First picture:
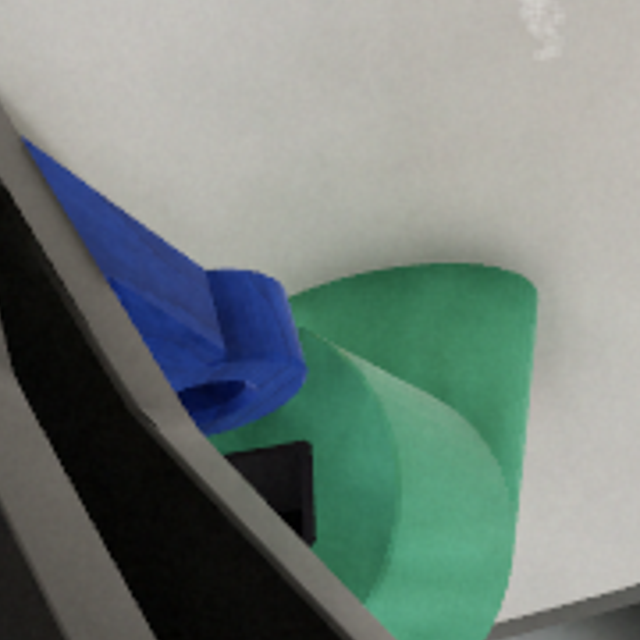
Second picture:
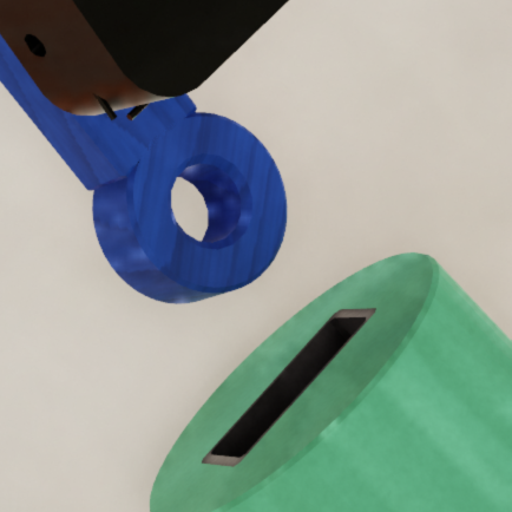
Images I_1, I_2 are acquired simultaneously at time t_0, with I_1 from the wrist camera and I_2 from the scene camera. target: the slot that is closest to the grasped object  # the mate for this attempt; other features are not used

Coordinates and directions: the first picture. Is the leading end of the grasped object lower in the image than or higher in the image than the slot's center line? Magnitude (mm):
higher, 13.5 mm
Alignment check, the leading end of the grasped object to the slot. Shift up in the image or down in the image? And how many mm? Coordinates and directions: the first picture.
down, 13.5 mm
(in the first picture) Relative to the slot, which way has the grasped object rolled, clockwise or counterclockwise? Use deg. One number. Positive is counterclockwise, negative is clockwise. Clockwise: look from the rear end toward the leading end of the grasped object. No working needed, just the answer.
12
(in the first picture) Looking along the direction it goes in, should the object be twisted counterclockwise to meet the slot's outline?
No.
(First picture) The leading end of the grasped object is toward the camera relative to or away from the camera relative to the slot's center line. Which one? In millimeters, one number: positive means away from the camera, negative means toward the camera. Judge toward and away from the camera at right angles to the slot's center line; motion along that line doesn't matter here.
-2.5
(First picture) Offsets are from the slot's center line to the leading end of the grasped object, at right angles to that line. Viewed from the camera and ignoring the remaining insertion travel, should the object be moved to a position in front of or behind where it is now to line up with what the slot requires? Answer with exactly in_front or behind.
behind
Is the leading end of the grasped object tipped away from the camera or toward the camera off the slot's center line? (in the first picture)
away
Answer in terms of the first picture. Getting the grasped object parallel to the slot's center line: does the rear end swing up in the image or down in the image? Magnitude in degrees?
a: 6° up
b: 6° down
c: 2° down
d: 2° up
c
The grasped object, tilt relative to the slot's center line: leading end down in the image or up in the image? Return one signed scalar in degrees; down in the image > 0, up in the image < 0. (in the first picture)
2
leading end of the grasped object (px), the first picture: [231, 384]
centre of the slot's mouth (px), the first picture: [207, 509]
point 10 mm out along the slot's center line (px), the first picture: [162, 494]
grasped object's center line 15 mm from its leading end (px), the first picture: [173, 349]
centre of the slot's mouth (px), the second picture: [288, 386]
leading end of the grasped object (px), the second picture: [245, 278]
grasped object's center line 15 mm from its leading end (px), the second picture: [169, 183]
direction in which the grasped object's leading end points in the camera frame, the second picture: [0.63, 0.76, 0.16]
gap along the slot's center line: 9.9 mm
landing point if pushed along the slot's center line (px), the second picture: [299, 335]
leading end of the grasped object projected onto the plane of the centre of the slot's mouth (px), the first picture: [273, 403]
